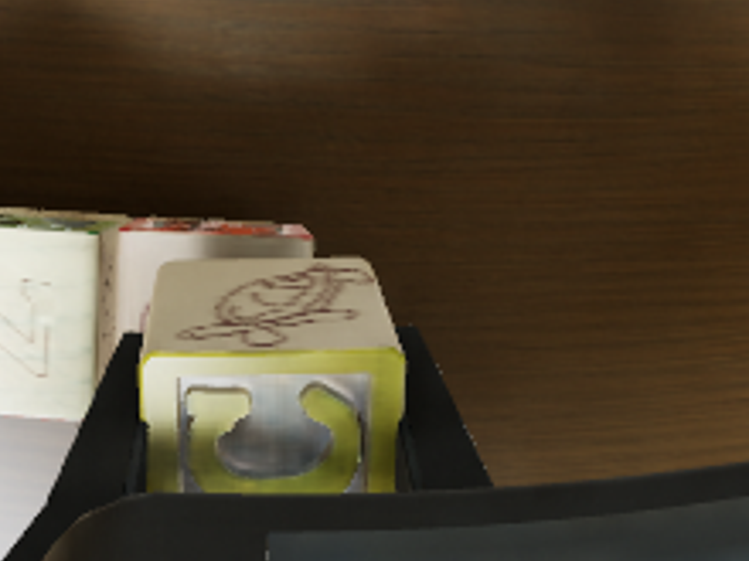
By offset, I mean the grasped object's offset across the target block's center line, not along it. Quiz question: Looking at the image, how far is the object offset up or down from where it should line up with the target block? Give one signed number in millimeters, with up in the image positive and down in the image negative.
-2.0 mm

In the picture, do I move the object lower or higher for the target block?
Move it higher in the picture.

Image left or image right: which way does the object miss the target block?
Image right

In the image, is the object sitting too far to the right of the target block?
Yes

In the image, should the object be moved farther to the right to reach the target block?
No

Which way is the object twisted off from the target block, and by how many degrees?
Counterclockwise, 2.7°

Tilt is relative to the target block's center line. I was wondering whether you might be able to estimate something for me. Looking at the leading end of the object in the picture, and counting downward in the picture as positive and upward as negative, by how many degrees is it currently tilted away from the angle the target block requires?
-15.4°
